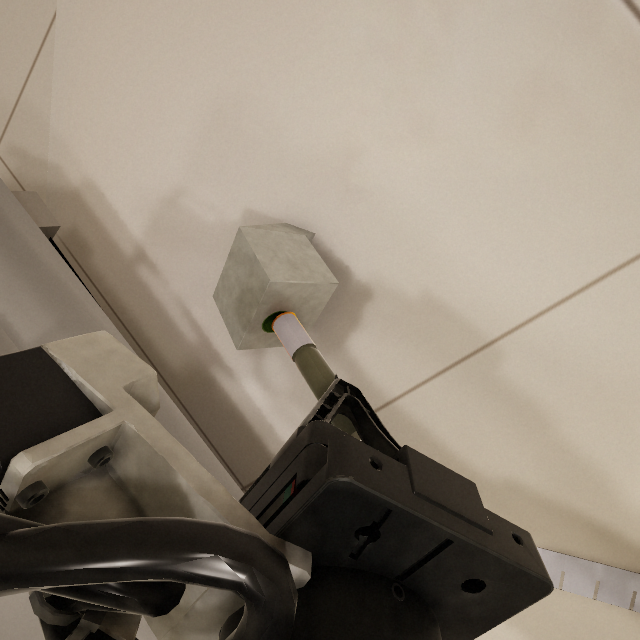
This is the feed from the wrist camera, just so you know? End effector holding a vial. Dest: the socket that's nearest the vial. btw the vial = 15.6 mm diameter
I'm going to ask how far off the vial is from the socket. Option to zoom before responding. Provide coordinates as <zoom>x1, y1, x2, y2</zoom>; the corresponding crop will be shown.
<zoom>210, 280, 370, 440</zoom>
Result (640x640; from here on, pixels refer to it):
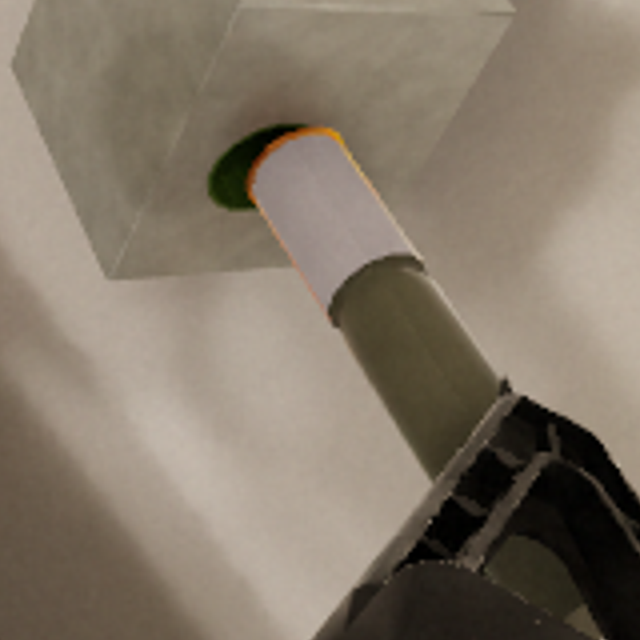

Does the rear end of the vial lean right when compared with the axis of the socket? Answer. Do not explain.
yes

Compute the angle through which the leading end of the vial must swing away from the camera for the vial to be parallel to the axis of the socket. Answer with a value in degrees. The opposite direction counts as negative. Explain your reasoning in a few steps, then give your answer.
If it were straight, the vial would be seen about 55° from end-on
It's seen about 51° from end-on
Its rear end leans 55 - 51 = 4° closer to the camera, so its leading end points farther from the camera
Answer: -4

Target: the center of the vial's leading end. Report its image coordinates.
[296, 168]

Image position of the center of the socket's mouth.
[266, 167]

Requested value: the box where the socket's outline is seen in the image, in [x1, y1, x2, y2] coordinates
[212, 126, 320, 208]

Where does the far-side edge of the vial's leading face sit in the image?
[312, 198]

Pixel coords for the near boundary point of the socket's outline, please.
[249, 136]

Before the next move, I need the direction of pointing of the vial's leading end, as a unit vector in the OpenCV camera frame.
[-0.48, -0.65, 0.59]

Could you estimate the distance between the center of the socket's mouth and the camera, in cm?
23.6 cm

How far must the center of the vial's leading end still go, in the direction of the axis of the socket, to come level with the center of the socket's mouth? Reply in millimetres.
3.9 mm

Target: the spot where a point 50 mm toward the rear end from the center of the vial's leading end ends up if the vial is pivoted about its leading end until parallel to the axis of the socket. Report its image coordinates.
[453, 449]

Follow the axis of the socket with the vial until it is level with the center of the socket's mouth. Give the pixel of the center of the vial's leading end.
[285, 149]

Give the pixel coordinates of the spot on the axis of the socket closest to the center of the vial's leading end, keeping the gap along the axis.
[277, 186]
